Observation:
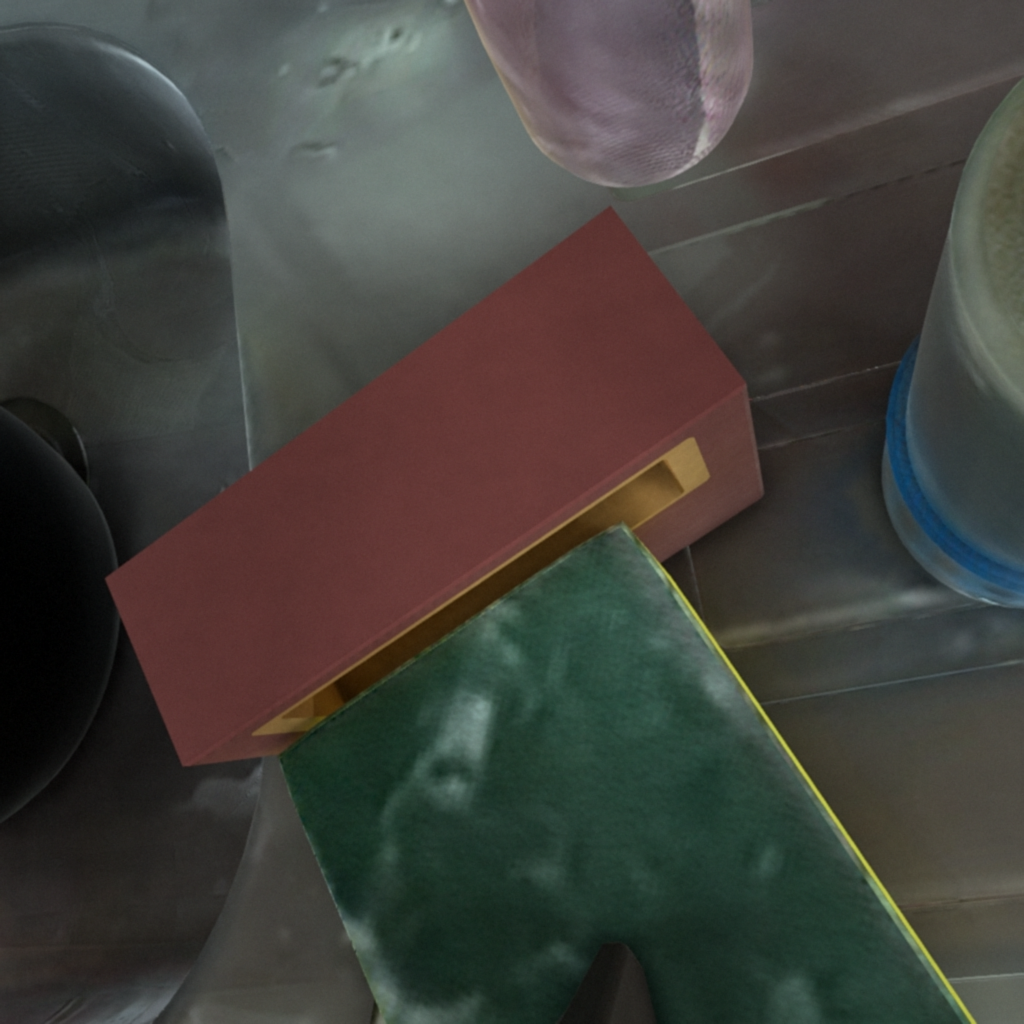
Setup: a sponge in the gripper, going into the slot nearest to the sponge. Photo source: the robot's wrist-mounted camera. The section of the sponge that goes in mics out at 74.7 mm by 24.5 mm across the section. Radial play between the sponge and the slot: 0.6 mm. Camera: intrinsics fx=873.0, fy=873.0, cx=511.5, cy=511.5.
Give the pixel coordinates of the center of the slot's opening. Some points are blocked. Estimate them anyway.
[490, 601]
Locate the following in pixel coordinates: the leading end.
[465, 644]
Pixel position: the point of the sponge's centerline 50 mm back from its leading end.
[609, 907]
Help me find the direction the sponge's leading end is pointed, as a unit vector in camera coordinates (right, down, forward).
[-0.48, -0.78, 0.39]
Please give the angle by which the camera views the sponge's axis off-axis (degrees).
73°
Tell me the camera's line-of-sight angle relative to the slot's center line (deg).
75°
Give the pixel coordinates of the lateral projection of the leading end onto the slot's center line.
[495, 609]
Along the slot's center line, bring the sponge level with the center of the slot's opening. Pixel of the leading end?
[461, 635]
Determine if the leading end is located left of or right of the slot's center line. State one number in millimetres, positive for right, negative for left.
-7.5
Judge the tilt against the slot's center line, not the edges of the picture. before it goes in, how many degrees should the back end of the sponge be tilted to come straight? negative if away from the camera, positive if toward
-4°
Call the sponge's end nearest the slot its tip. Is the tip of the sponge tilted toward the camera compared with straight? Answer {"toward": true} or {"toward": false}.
{"toward": false}
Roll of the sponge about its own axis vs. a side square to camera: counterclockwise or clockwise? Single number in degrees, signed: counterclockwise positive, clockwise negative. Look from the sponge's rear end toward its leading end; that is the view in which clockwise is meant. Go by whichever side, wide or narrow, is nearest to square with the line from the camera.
16
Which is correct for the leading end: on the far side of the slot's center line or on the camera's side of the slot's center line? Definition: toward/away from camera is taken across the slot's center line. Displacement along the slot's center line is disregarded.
far side
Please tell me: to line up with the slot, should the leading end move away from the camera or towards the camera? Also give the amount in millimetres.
towards, 11.3 mm
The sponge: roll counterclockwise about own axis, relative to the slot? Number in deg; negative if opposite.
-1
